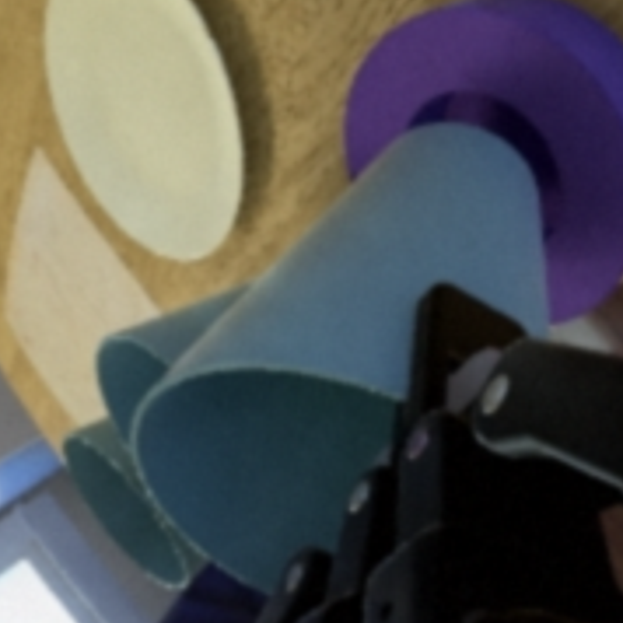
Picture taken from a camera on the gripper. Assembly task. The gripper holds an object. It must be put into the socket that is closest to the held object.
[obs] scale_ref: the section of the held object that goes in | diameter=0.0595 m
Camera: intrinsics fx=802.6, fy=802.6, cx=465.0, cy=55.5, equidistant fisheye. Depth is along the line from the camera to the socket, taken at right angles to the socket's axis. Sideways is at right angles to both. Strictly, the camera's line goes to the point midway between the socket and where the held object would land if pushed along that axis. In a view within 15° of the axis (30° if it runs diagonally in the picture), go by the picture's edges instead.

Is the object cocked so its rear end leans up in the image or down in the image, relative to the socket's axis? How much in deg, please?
Down, 18°
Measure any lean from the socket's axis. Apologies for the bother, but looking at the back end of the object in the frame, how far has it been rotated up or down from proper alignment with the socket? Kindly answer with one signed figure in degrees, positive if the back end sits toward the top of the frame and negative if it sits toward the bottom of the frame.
-18°
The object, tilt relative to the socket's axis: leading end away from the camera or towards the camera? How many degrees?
Away, 13°
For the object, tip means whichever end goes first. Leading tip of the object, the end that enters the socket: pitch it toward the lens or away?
Toward the lens
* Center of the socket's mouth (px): (477, 179)
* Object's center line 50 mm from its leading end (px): (421, 291)
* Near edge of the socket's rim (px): (540, 133)
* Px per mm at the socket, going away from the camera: 2.4
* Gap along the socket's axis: 13.5 mm
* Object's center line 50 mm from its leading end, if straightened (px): (357, 264)
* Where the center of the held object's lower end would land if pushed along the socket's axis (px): (477, 178)
